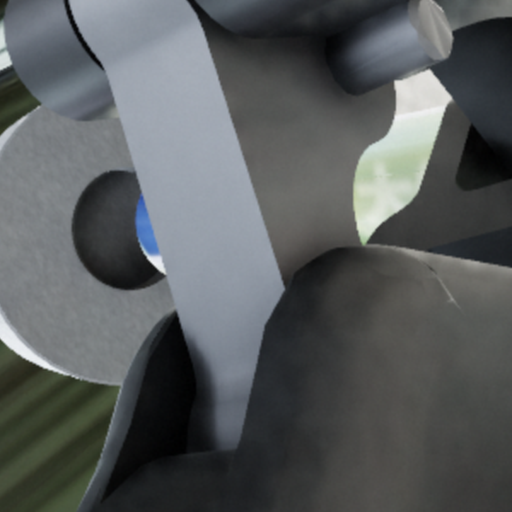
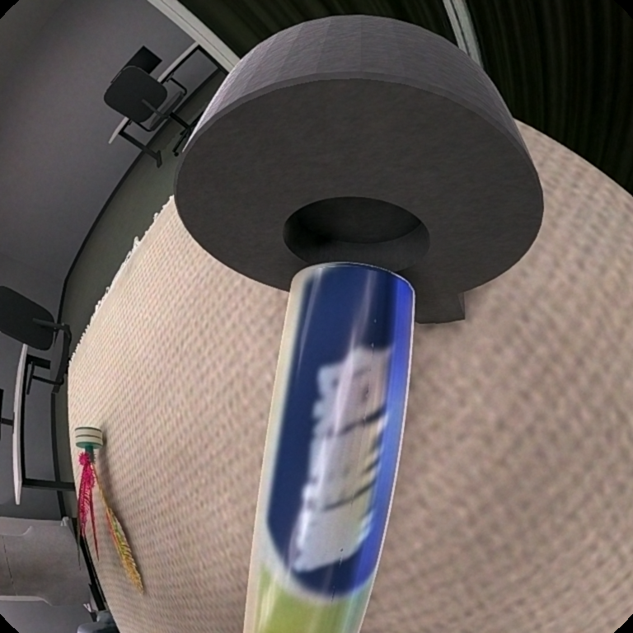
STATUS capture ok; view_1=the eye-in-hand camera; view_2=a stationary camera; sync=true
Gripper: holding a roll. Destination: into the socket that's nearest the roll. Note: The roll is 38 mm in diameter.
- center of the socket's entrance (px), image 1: (131, 227)
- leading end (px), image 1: (189, 220)
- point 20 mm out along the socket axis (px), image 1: (154, 223)
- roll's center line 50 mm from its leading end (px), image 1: (265, 215)
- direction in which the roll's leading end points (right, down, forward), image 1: [-0.44, 0.16, 0.88]
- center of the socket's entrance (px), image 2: (356, 243)
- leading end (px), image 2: (353, 287)
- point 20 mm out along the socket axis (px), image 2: (350, 317)
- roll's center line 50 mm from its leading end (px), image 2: (332, 453)
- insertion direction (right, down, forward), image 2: [0.11, -0.95, 0.28]
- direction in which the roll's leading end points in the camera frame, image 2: [0.14, -0.95, 0.26]
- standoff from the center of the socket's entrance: 5.0 mm
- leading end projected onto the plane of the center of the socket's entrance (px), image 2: (354, 272)
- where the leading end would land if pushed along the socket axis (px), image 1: (183, 221)
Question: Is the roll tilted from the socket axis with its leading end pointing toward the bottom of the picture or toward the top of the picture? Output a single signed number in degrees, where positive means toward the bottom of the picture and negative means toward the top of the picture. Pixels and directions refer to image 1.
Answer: -2
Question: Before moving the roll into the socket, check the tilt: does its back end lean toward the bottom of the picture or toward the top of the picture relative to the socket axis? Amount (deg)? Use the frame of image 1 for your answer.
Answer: down, 2°
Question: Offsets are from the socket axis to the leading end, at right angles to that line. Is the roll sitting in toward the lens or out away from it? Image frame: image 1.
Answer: out
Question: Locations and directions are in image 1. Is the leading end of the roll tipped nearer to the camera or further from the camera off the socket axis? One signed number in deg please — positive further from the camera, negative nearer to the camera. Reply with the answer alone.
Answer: -1
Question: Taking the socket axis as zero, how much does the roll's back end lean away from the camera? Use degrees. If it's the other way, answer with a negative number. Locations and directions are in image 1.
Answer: 1
